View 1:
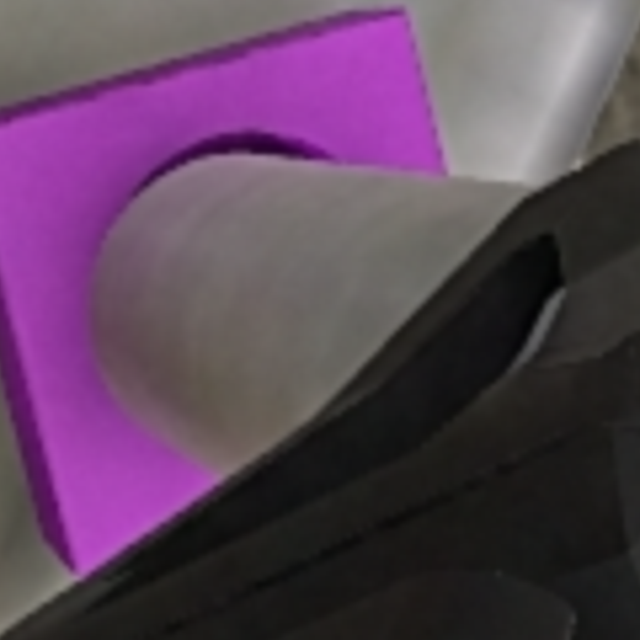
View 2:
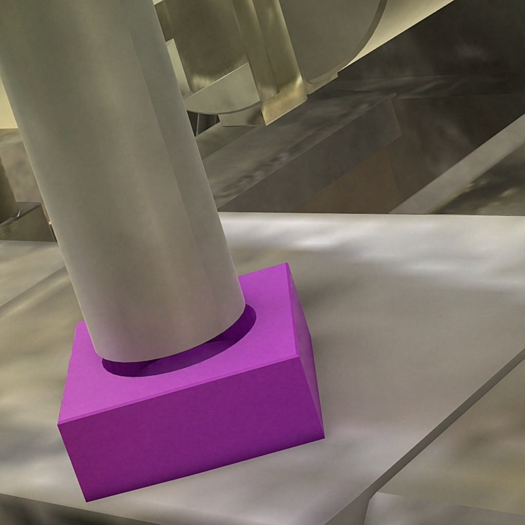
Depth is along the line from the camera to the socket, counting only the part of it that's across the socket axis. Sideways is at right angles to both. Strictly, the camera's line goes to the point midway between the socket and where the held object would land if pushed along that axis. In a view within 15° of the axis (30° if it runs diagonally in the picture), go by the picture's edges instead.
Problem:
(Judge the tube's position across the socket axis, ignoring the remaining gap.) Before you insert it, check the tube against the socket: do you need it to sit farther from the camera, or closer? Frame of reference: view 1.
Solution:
Farther

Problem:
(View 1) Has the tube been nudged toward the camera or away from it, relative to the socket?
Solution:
Toward it

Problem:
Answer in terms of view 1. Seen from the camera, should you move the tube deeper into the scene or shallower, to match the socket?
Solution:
Deeper

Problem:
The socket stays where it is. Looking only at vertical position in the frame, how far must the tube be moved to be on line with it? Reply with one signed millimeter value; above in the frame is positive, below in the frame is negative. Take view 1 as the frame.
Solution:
+3.9 mm

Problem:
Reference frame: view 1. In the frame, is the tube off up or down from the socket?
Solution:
down
